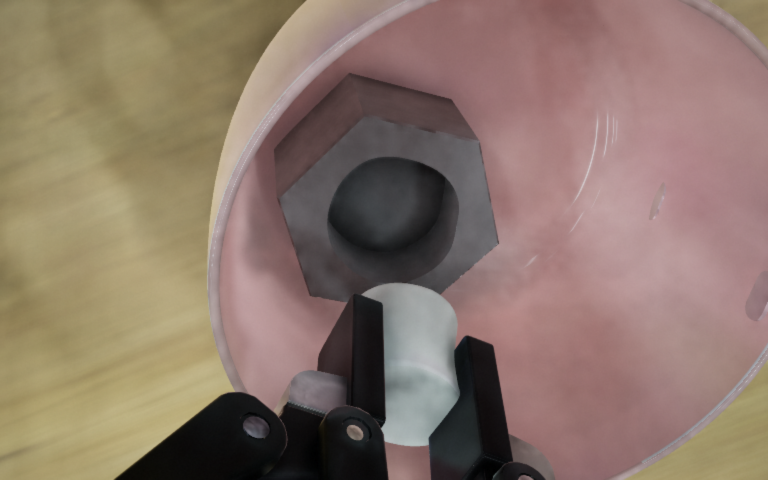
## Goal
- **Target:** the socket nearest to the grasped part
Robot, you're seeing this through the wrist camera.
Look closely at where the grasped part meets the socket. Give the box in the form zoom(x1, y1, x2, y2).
zoom(150, 10, 620, 480)
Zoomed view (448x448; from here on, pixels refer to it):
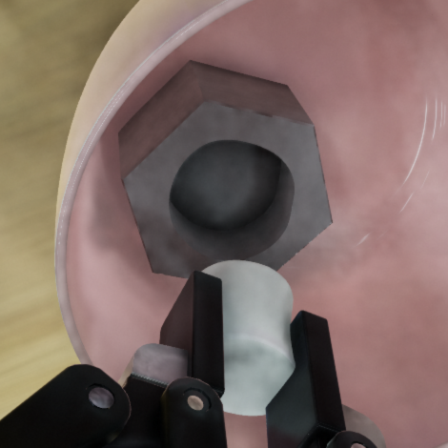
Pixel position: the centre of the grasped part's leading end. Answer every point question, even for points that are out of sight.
(237, 296)
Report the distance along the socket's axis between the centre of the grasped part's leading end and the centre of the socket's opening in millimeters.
13.8 mm
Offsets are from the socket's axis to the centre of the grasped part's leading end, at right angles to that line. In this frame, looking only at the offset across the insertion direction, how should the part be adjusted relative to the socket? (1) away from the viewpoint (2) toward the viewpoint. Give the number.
2
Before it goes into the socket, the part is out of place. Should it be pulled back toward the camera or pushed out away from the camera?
Pulled back
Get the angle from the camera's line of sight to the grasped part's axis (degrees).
44°
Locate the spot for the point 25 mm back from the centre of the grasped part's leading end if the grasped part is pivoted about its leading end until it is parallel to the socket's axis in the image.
(254, 355)
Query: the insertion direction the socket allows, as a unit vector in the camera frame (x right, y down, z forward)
[-0.14, -0.46, 0.87]
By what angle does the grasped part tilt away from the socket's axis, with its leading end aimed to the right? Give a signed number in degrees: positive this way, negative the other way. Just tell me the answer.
12
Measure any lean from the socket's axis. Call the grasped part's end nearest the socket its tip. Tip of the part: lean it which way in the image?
Left
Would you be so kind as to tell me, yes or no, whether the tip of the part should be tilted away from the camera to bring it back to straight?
Yes
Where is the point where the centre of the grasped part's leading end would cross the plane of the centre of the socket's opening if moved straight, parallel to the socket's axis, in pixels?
(230, 269)
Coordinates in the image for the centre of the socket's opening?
(230, 202)
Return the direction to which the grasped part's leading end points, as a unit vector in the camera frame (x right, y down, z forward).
[0.03, -0.62, 0.78]
